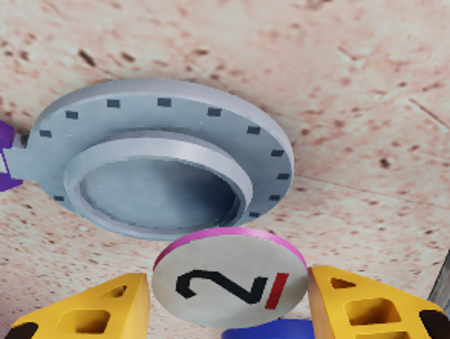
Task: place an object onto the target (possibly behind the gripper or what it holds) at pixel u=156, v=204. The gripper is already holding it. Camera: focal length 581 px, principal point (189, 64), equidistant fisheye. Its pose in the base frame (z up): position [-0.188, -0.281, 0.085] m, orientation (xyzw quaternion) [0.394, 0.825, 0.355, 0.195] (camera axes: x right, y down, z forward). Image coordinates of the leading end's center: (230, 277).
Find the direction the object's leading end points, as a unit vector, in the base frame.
[0.22, 0.18, -0.96]

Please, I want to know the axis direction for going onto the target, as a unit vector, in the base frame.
[0.00, 0.00, -1.00]

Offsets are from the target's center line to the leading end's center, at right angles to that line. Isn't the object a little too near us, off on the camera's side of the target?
No

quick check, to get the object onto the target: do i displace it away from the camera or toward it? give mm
toward the camera, 8.2 mm

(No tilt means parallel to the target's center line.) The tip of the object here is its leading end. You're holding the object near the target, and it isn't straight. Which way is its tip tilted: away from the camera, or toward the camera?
away

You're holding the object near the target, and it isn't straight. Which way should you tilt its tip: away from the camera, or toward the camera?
toward

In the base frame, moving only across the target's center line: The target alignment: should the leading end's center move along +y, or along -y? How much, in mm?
20.7 mm -y

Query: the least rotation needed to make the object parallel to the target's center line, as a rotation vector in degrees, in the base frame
[-10, 13, 0]
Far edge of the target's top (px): (159, 242)
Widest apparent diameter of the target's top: 183 px
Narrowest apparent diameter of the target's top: 86 px
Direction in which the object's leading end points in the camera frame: [0.05, -0.52, 0.85]
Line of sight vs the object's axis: 52°
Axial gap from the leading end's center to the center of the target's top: 16.5 mm
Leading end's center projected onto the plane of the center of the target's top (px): (230, 221)
